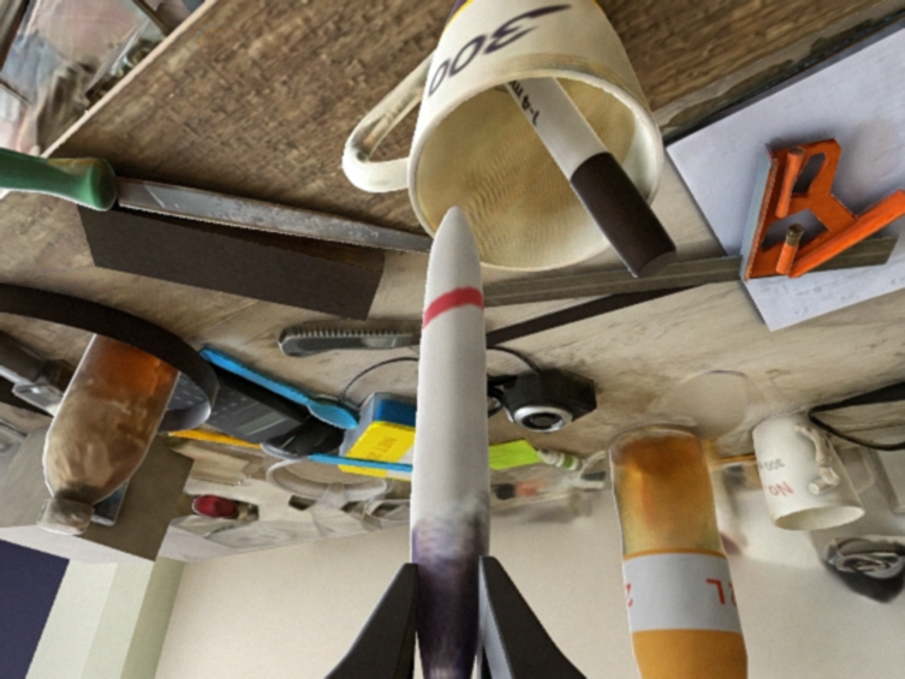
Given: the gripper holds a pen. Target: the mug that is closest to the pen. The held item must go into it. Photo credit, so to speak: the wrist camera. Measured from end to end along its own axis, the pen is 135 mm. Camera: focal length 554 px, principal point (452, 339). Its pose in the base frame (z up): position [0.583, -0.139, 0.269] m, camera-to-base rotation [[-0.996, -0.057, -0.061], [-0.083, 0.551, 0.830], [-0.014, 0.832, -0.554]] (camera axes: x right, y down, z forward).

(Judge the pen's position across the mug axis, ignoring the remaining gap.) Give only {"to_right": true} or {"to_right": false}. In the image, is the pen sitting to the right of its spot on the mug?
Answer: {"to_right": false}
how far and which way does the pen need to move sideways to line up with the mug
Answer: 25 mm right
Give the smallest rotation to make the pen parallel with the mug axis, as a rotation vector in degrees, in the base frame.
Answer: [-5, 0, 0]
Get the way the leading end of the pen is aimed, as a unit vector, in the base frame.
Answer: [-0.01, 0.08, -1.00]
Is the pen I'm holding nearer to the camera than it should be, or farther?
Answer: It's nearer than it should be.
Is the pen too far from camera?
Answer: No
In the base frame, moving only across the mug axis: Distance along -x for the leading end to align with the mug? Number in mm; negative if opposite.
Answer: 26
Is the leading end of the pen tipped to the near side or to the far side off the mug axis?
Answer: Far side
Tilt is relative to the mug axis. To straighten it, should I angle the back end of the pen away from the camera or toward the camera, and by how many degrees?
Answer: Away from the camera, 5 degrees
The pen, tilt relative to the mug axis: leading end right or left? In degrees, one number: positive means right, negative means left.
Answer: 0
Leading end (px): (455, 207)
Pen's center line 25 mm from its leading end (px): (454, 261)
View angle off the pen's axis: 38°
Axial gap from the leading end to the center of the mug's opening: 13 mm
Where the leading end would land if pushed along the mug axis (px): (455, 180)
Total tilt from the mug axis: 5°
